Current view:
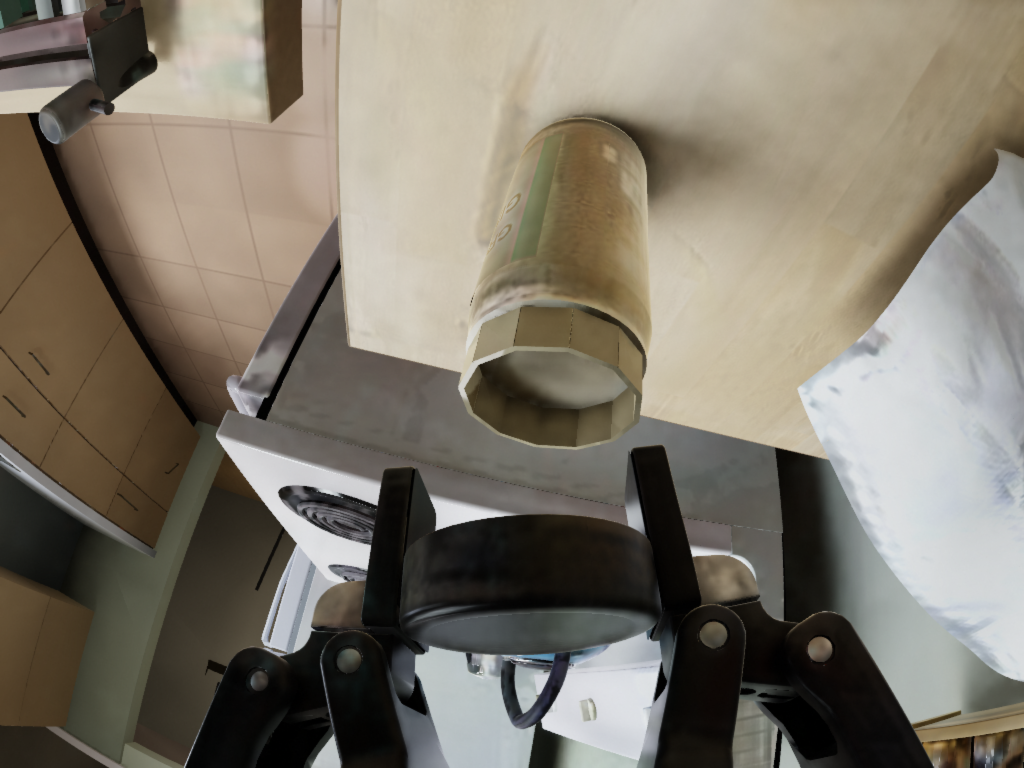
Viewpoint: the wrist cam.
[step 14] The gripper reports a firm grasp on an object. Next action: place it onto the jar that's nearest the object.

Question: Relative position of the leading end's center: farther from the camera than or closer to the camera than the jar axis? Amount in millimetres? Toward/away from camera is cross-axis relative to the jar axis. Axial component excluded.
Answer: 0.3 mm farther
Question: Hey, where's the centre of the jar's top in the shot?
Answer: [549, 405]
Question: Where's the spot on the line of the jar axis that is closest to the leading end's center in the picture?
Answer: [527, 561]
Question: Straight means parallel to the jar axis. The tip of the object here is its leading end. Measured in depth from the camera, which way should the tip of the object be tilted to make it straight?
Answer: Toward the camera
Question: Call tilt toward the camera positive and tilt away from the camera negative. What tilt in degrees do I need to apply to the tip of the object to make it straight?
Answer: +6°
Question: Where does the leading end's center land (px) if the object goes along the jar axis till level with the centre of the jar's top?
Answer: [550, 406]
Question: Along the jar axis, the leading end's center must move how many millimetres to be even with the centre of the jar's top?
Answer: 37.1 mm
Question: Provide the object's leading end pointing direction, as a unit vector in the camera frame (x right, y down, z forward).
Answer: [-0.03, -0.75, 0.66]
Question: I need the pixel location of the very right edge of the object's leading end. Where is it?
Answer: [647, 556]
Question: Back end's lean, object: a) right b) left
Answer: a
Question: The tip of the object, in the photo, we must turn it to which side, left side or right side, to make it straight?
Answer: right
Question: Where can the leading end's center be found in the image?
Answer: [528, 562]
